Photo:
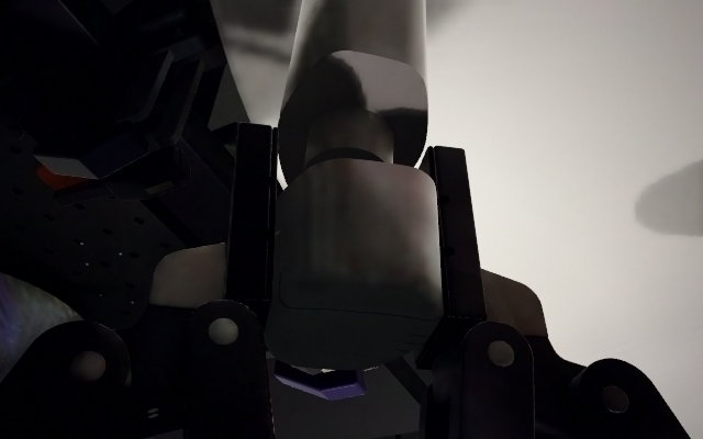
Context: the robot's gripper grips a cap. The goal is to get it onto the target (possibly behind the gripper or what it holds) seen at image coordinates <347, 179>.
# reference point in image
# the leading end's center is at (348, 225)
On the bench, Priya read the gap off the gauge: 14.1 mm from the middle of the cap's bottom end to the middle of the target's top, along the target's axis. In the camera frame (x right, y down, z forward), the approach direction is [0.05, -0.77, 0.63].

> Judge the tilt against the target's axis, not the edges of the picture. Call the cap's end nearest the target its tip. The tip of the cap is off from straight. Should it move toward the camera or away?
away
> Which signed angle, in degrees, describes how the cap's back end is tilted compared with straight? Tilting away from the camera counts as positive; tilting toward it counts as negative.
+10.5°
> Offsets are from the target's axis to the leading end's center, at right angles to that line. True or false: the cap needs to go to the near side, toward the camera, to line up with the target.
False
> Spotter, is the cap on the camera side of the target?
Yes
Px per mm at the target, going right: 5.0
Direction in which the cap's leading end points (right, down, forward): [0.00, -0.88, 0.48]
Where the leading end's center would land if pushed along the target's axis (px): (352, 170)
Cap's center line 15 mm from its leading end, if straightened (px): (344, 292)
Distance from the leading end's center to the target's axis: 2.9 mm
